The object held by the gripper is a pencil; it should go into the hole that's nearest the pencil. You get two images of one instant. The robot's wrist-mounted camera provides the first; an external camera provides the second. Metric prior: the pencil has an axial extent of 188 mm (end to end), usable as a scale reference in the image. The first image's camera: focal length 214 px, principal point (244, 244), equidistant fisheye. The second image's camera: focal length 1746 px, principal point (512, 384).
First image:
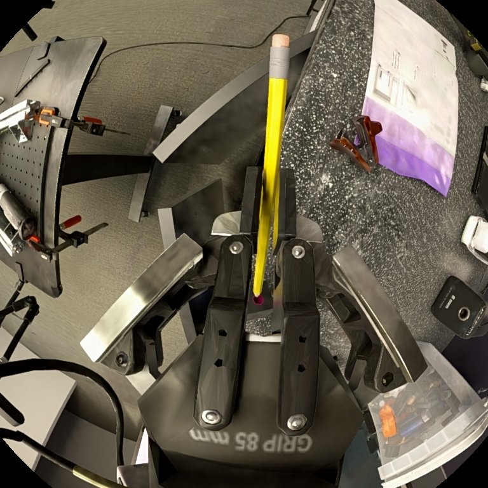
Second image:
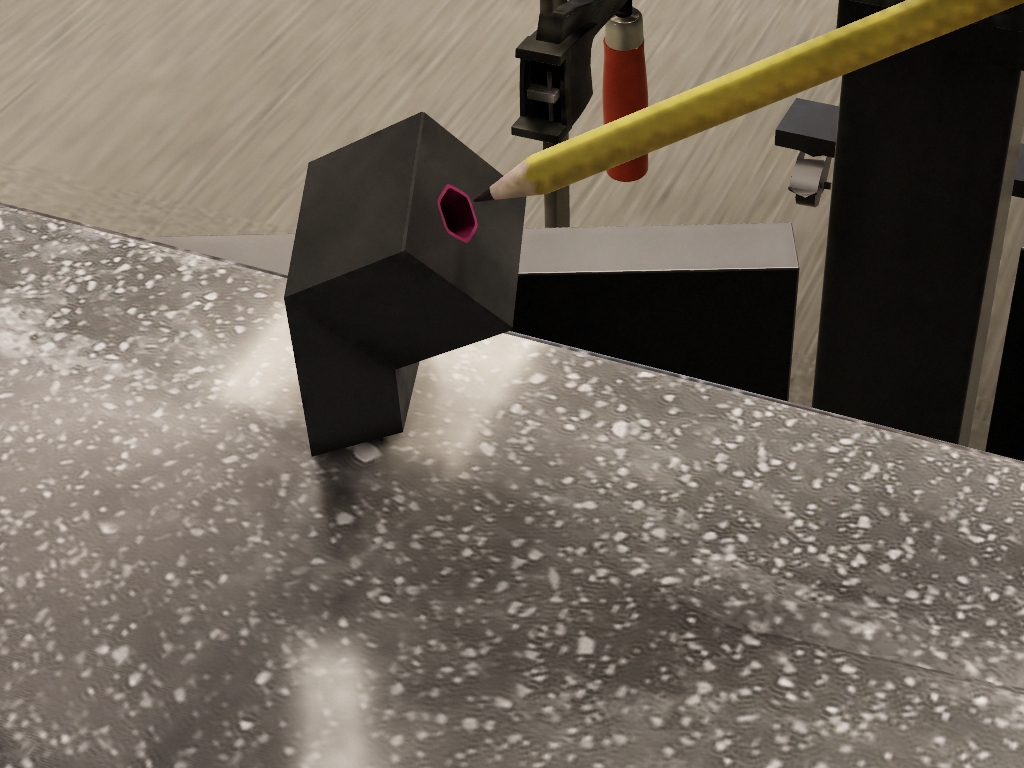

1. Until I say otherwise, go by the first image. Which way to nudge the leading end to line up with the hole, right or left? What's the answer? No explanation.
Right

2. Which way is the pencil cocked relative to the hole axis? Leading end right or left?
Right

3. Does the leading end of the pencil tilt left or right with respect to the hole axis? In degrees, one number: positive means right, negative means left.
12

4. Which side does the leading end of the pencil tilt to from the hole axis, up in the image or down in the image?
Down

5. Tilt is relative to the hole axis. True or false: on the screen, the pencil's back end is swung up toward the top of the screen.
True

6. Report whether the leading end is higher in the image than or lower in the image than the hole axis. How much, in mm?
Higher, 0.3 mm
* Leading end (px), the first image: (256, 297)
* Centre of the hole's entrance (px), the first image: (258, 299)
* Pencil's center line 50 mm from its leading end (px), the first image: (260, 264)
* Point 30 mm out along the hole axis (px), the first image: (268, 286)
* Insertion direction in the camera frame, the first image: [-0.22, 0.58, 0.78]
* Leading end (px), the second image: (474, 200)
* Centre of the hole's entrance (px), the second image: (457, 213)
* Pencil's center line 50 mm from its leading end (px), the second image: (734, 94)
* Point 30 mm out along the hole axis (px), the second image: (593, 159)
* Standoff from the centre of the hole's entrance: 2.7 mm
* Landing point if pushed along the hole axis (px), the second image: (462, 205)
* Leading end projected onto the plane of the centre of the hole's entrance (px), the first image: (255, 299)
